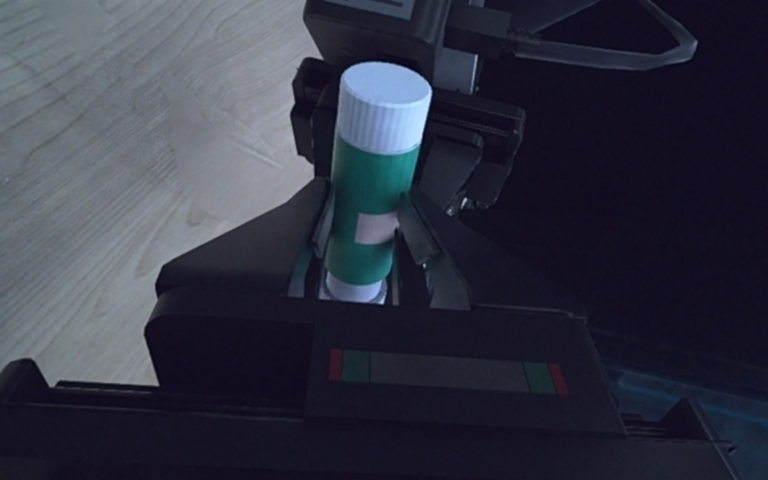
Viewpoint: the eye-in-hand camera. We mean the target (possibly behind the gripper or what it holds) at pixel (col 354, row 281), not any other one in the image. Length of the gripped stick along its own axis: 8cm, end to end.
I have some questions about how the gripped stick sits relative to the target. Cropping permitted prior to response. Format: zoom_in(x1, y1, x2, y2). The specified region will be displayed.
zoom_in(230, 90, 460, 320)
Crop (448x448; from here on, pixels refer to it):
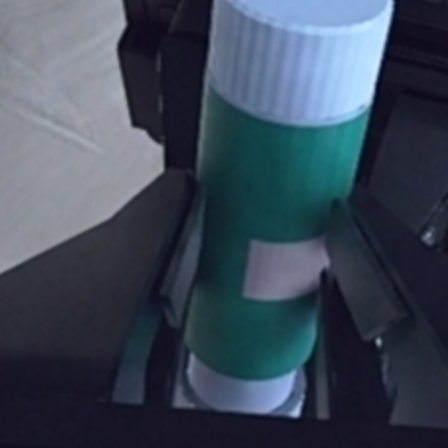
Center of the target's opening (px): (242, 373)
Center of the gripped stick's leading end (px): (241, 374)
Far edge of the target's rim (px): (249, 334)
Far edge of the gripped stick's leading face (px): (248, 336)
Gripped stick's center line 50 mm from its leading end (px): (276, 165)
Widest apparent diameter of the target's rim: 110 px
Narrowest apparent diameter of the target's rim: 83 px
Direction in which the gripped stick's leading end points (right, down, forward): [-0.15, 0.71, 0.69]
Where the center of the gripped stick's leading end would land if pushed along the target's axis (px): (240, 380)
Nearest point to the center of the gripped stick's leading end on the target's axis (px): (243, 367)

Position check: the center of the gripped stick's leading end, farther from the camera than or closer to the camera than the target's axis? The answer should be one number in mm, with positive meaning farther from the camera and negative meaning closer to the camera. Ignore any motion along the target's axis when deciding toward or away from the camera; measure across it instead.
-1.8

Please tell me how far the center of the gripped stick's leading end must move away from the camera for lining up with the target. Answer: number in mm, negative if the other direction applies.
+1.8

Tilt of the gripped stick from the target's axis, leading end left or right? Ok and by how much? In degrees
0°
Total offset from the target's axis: 1.8 mm
